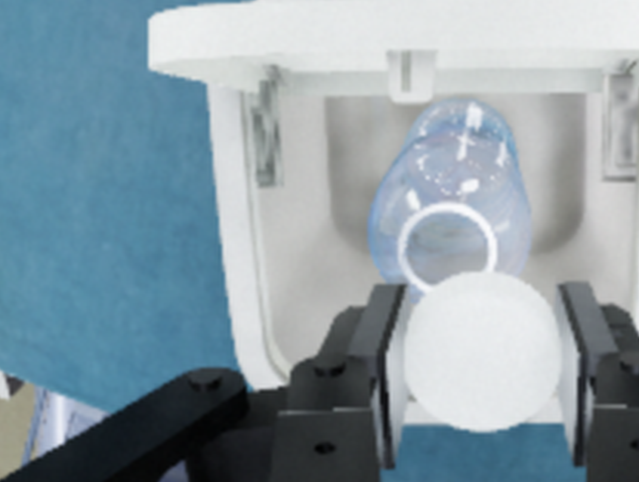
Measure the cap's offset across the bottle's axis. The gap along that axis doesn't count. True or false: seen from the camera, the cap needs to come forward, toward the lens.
False

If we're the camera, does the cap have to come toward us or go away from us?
away from us

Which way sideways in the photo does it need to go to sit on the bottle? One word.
left

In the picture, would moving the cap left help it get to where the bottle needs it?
Yes

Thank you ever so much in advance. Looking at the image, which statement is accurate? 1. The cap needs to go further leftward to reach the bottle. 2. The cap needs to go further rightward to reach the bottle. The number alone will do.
1
